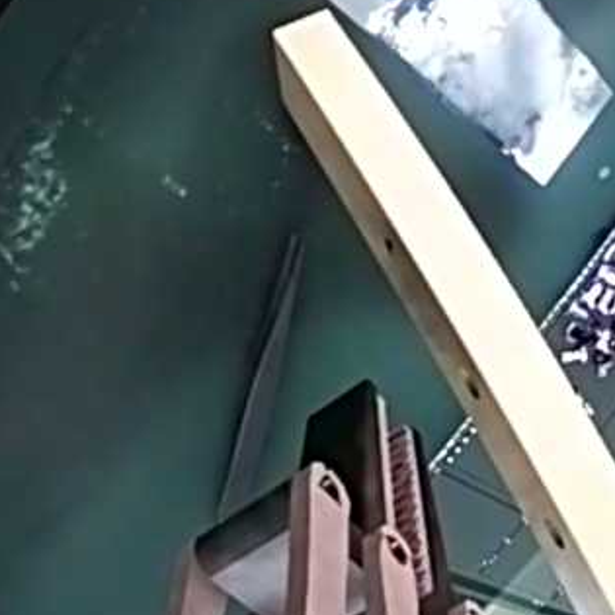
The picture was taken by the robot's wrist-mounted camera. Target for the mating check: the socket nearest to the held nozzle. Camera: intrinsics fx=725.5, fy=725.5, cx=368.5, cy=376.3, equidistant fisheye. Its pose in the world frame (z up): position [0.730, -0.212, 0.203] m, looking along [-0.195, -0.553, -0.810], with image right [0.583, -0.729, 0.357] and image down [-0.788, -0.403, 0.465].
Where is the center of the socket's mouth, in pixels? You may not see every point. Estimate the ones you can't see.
(470, 383)

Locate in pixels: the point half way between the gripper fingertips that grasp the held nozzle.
(365, 435)

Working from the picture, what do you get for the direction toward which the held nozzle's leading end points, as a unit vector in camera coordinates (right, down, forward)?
[0.94, -0.33, 0.03]

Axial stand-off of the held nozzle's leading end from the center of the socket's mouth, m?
0.024 m

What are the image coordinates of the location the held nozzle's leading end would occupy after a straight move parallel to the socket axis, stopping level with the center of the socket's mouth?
(465, 387)

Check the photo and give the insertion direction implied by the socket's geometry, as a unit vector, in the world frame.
[0.85, -0.52, 0.00]

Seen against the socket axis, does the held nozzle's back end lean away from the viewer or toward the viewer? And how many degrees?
4.6° away

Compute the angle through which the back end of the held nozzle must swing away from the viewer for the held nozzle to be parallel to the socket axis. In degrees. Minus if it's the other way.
-4.6

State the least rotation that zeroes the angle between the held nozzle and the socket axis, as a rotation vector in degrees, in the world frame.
[5, 8, 4]

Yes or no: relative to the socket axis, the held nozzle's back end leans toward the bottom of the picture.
no

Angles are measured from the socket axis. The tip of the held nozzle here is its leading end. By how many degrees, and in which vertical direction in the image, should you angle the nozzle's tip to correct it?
8.5° up

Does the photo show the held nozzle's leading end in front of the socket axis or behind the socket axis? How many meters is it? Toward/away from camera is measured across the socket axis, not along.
0.007 m behind

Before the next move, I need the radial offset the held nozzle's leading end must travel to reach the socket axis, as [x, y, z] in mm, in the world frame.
[2.4, 3.9, 5.1]
